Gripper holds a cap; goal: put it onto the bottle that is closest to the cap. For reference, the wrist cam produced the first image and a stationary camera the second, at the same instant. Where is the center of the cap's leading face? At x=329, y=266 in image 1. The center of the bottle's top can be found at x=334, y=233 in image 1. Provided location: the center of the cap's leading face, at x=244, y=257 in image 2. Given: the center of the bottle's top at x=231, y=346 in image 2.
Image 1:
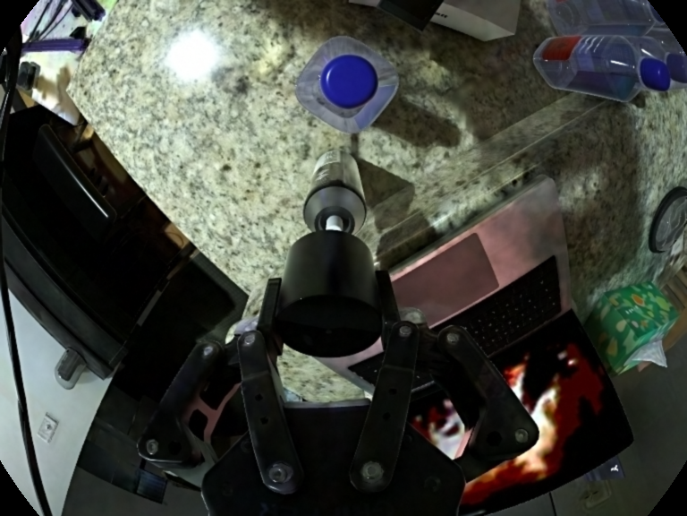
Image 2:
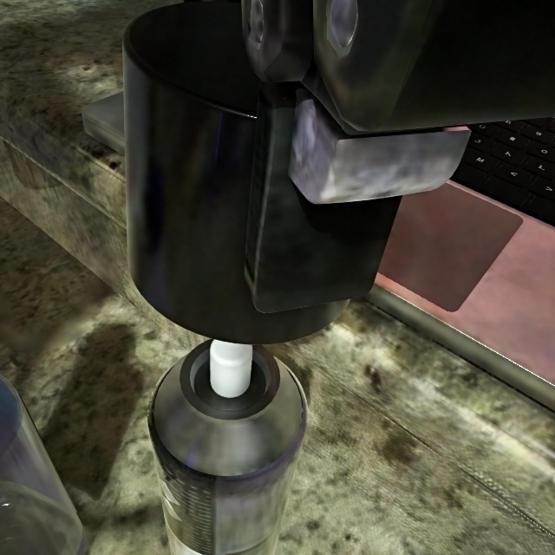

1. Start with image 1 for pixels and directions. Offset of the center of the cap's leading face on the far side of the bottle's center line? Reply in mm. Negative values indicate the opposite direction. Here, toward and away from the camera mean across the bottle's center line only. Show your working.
Image 1: leading end at x=329, y=266, bottle at x=334, y=233
Image 2: leading end at x=244, y=257, bottle at x=231, y=346
Let g be the gap along the axis, d the offset away from image 1's camera, and s the offset to the right in image 1
s ≈ -2.2 mm
In image 1 it looks 19.0 mm out along the axis: 0.49 g + 0.87 d + 0.01 s = 19.0
In image 2 it looks 2.1 mm across the axis (right is positive): 0.99 d - 0.16 s = 2.1
Solving: g = 35.7 mm, d = 1.8 mm
So: +1.8

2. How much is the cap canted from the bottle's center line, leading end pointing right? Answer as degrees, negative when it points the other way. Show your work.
Leading end at x=329, y=266
30 mm back along its center line: x=329, y=305
If it were straight, that would be at x=328, y=301
The difference has a component of 1.3 px right
At about 1.99 px/mm, that's 1.3 / 1.99 = 0.7 mm
Its tail end leans asin(0.7 / 30) = 1° that way, so its leading end points left
So: -1

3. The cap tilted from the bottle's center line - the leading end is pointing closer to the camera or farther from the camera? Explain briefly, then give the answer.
Leading end at x=329, y=266
30 mm back along its center line: x=329, y=305
If it were straight, that would be at x=328, y=301
The difference has a component of 3.9 px farther from the camera
At about 1.43 px/mm, that's 3.9 / 1.43 = 2.7 mm
Its tail end leans asin(2.7 / 30) = 5° that way, so its leading end points closer to the camera
So: closer
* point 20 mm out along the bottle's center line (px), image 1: x=333, y=249
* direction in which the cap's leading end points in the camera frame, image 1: [-0.03, -0.64, 0.77]
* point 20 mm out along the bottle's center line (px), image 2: x=233, y=297
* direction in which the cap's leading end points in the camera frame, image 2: [-0.17, 0.73, 0.67]
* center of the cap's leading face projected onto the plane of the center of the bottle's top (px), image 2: x=239, y=351
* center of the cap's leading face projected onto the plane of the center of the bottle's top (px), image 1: x=331, y=235

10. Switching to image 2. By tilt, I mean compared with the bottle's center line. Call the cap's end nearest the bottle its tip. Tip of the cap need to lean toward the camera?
No

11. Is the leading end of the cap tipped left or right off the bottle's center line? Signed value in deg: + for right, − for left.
-5

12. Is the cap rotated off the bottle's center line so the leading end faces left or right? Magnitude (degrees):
left, 5°
